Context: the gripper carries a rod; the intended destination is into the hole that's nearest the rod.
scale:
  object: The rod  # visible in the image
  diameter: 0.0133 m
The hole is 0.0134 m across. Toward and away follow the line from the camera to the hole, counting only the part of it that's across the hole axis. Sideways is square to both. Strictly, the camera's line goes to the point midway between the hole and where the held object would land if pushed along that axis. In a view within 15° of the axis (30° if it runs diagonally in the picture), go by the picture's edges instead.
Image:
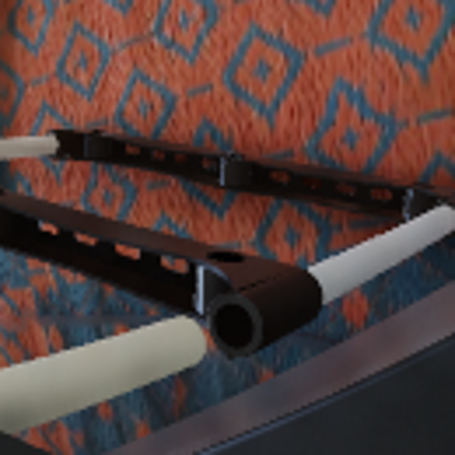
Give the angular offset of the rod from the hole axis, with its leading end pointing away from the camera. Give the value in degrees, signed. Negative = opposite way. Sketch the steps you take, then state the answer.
If it were straight, the rod would be seen about 43° from end-on
It's seen about 40° from end-on
Its rear end leans 43 - 40 = 3° towards the camera, so its leading end points away from the camera
Final answer: 3
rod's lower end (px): [184, 341]
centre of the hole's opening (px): [234, 325]
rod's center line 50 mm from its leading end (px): [40, 390]
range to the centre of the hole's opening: 21.6 cm
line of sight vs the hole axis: 39°
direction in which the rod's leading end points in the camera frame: [0.63, 0.03, 0.78]
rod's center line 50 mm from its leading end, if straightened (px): [36, 400]
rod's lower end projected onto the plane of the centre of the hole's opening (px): [233, 319]
